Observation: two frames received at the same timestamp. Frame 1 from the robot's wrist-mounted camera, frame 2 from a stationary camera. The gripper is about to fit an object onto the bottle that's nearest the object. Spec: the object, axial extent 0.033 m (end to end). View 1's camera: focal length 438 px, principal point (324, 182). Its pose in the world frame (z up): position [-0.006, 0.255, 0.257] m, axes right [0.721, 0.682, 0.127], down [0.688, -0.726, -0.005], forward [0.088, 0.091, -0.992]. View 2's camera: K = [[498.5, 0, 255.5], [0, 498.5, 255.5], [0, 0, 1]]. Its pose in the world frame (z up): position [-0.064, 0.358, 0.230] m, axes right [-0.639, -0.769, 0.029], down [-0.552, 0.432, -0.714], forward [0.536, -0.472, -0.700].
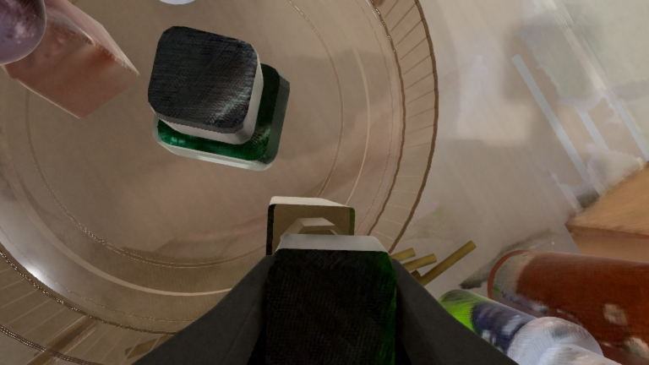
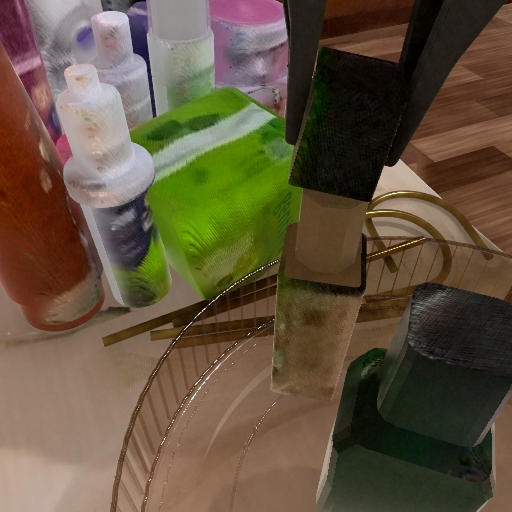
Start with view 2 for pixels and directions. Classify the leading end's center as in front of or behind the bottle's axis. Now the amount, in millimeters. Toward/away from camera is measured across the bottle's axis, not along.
behind, 6.7 mm

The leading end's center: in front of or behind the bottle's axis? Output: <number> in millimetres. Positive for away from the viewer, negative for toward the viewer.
6.7

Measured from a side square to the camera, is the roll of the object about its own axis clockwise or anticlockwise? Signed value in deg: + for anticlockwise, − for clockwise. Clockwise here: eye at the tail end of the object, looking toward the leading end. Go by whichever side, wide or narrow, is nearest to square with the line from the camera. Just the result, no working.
8

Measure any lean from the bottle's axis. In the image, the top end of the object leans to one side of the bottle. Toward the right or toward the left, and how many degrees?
Toward the right, 7°

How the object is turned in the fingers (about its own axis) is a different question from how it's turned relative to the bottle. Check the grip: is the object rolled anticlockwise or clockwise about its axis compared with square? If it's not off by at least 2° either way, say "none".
none
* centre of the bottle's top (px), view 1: (320, 263)
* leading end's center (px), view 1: (329, 289)
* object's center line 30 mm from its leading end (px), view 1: (330, 322)
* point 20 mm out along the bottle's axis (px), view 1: (330, 277)
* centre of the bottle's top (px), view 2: (335, 187)
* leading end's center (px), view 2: (331, 166)
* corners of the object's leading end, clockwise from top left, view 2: (296, 134), (370, 150), (372, 203), (287, 184)
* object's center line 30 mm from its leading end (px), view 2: (357, 83)
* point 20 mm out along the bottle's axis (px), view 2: (344, 134)
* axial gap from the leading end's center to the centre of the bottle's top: 3.7 mm
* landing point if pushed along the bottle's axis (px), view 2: (330, 175)
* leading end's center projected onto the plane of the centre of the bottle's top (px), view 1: (327, 286)

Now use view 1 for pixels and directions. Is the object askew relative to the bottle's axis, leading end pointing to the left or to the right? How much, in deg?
right, 7°

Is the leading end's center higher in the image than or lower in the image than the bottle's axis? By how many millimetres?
lower, 6.9 mm
